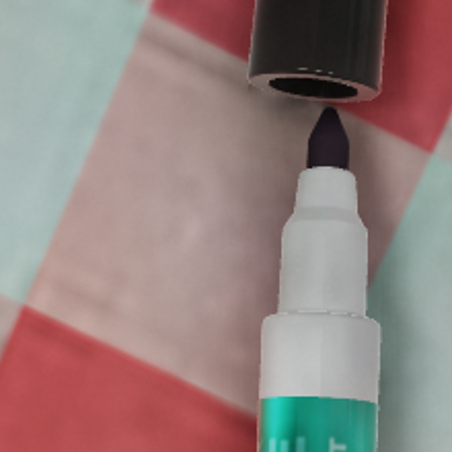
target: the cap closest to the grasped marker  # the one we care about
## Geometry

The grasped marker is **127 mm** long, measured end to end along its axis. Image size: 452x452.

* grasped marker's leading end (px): (330, 108)
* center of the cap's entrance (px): (313, 88)
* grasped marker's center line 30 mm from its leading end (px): (320, 352)
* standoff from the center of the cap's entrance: 2.2 mm
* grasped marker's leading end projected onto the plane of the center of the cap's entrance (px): (331, 90)

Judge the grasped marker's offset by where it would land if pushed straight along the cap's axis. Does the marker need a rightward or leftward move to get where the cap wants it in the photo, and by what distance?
Leftward, 2.3 mm

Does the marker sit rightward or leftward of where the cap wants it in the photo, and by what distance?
Rightward, 2.3 mm

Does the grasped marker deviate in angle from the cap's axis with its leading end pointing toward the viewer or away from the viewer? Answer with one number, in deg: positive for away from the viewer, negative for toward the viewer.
9

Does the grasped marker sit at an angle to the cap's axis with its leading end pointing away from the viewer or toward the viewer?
away

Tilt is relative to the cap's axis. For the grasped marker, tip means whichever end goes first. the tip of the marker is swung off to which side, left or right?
left

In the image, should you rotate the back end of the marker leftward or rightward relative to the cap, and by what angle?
Leftward, 3°
